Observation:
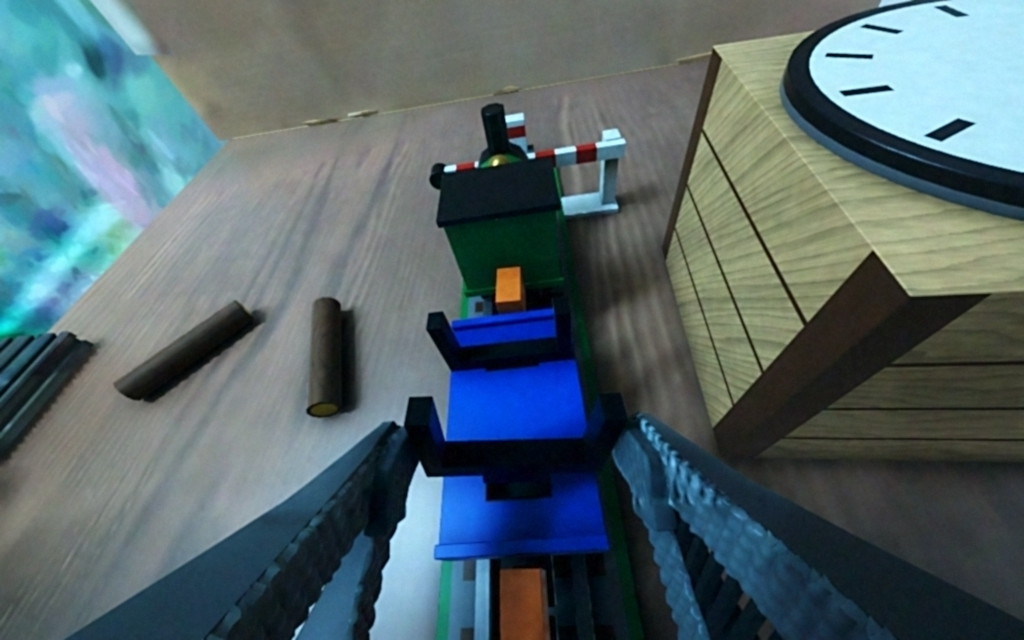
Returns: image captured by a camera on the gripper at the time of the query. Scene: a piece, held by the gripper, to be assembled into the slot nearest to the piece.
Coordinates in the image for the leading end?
(513, 472)

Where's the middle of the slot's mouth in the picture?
(517, 481)

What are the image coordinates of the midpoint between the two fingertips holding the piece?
(516, 439)

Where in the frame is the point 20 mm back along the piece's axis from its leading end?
(514, 447)

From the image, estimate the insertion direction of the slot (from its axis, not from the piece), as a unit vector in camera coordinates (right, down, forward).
[0.15, 0.59, 0.80]

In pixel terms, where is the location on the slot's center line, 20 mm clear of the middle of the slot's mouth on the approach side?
(509, 467)

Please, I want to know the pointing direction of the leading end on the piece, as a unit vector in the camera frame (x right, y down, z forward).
[-0.01, 0.69, 0.73]

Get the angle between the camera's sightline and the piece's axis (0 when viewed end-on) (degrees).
20°

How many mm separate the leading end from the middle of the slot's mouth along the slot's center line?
Unclear when looking along the axis: roughly 0 to 15 mm. A side view would settle it.

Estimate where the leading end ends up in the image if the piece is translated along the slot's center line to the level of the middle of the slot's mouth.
(518, 480)

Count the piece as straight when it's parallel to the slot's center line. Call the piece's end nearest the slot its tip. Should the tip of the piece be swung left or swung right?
It should be swung right.

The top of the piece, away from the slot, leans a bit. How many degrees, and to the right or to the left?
9° to the right

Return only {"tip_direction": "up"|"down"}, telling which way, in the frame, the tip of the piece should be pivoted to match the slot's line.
{"tip_direction": "up"}

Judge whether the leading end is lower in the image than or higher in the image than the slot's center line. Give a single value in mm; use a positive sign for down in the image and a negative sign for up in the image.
0

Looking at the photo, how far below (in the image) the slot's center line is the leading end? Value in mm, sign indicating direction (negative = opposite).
0
